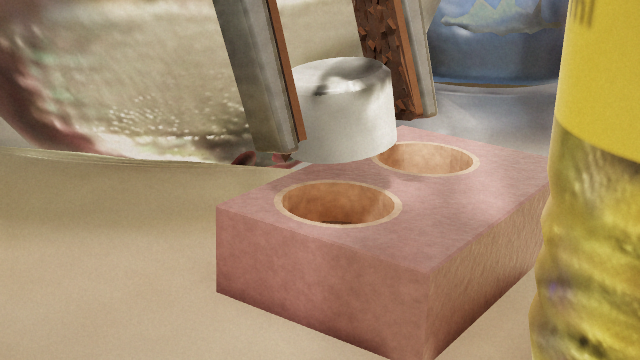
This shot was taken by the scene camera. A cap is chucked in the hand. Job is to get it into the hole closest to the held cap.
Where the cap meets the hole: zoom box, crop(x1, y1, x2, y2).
crop(220, 20, 490, 290)
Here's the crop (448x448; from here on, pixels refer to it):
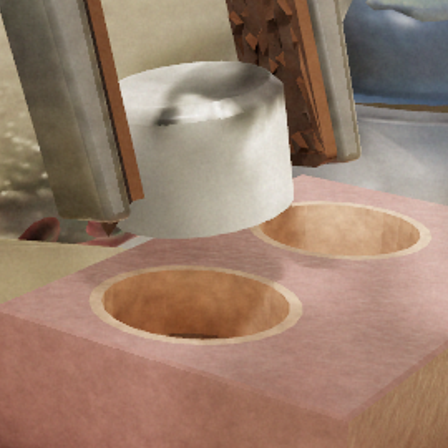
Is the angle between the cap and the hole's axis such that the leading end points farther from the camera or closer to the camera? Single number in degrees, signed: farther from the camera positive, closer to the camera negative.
+3
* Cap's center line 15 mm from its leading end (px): (190, 114)
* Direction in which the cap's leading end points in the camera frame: [0.12, 0.92, 0.38]
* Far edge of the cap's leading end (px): (202, 173)
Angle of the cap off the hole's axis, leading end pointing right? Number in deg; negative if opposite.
+9
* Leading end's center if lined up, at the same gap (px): (200, 209)
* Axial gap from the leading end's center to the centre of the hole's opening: 16 mm
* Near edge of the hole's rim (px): (194, 339)
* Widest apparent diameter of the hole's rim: 189 px
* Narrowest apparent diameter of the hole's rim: 69 px
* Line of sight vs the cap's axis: 70 degrees
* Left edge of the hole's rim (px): (101, 297)
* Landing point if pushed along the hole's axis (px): (197, 294)
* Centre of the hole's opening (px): (195, 302)
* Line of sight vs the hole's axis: 68 degrees
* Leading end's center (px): (201, 203)
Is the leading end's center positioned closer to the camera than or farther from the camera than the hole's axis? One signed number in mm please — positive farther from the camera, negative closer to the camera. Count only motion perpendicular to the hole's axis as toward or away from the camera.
+3
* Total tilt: 9 degrees
